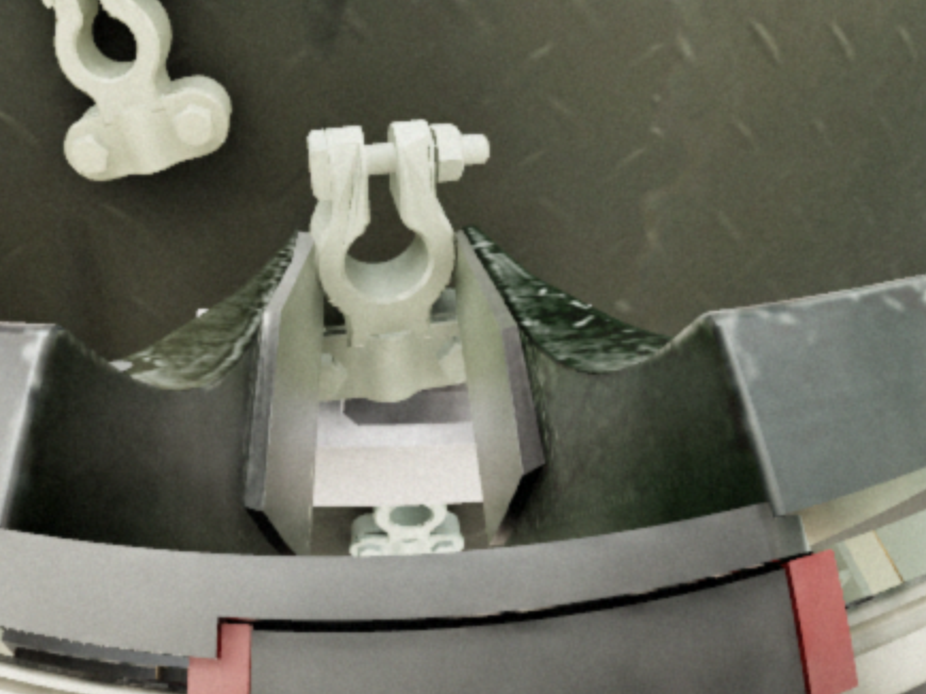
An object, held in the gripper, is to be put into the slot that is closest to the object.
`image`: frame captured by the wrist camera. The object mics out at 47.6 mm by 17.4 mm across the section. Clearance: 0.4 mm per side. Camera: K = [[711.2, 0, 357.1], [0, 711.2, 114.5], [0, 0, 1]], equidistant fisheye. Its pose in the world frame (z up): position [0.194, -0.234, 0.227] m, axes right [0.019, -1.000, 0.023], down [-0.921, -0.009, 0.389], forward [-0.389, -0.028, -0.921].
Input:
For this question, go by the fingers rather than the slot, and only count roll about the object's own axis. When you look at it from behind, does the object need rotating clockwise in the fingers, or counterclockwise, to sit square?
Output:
clockwise
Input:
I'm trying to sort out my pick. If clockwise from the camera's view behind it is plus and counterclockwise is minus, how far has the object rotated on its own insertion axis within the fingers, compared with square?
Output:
-7°
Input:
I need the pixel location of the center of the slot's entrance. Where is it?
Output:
(444, 389)
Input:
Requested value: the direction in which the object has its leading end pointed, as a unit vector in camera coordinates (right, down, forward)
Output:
[0.05, 0.94, 0.34]
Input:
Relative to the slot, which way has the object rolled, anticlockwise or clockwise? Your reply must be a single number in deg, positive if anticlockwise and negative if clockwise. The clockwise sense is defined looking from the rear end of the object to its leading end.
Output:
6
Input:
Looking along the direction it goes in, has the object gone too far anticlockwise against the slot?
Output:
Yes
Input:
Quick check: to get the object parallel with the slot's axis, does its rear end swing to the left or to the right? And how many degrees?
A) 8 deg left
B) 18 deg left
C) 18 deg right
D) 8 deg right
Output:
D
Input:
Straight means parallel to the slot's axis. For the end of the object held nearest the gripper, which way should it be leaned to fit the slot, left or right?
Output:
right
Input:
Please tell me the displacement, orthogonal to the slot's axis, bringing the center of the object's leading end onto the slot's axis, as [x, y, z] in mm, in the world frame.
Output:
[-0.1, -13.6, 0.4]
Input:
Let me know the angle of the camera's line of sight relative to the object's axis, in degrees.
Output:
48 deg
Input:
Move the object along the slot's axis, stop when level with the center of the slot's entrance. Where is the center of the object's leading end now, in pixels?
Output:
(386, 389)
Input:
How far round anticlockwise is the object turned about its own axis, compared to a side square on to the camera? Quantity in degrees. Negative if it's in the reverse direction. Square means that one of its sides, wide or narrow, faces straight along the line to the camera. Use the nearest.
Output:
7
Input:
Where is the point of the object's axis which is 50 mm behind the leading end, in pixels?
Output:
(380, 184)
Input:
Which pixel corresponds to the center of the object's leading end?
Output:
(388, 379)
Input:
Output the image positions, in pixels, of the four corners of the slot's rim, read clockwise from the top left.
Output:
(341, 359), (537, 353), (550, 416), (341, 425)
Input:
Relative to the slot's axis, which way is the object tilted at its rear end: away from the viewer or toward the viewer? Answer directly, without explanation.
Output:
Away
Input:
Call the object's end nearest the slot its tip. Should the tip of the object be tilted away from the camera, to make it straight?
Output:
Yes
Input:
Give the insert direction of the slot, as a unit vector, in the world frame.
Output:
[-0.97, 0.00, -0.26]
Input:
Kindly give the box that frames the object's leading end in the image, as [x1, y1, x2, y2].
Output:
[303, 347, 475, 404]
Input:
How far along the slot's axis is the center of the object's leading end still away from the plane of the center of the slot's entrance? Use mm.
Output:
5 mm
